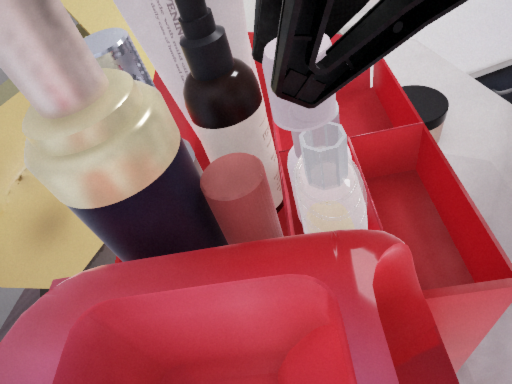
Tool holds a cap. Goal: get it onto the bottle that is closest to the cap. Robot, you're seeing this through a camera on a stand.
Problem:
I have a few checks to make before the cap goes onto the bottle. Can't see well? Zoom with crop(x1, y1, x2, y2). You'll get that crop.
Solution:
crop(230, 60, 370, 200)
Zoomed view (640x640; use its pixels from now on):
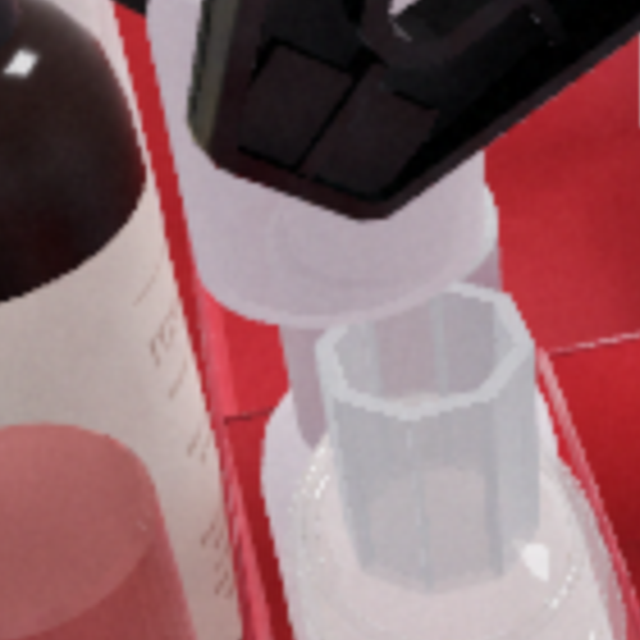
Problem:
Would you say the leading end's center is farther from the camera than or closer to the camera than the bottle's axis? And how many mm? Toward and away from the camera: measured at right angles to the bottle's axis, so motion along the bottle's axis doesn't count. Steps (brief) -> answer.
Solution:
Leading end at (337, 239), bottle at (422, 345)
Gap along the axis ≈ 9.7 mm
Pushed straight on, it lands at (352, 341)
Its miss has a component of 14.4 px farther from the camera
Scale that way ≈ 8.41 px/mm
Offset = 14.4 / 8.41 = 1.7 mm
Final answer: 1.7 mm farther
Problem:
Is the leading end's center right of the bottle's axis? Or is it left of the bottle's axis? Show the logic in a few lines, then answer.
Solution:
Leading end at (337, 239), bottle at (422, 345)
Gap along the axis ≈ 9.7 mm
Pushed straight on, it lands at (352, 341)
Its miss has a component of 69.3 px left
Scale that way ≈ 13.19 px/mm
Offset = 69.3 / 13.19 = 5.3 mm
Final answer: Left
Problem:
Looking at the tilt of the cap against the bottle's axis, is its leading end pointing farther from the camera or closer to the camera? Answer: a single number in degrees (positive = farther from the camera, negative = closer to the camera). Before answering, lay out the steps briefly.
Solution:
If it were straight, the cap would be seen about 54° from end-on
It's seen about 56° from end-on
Its rear end leans 56 - 54 = 2° farther from the camera, so its leading end points closer to the camera
Final answer: -2
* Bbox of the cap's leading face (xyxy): [195, 159, 484, 328]
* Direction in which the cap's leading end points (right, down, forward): [0.19, 0.68, 0.71]
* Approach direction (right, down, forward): [0.22, 0.65, 0.73]
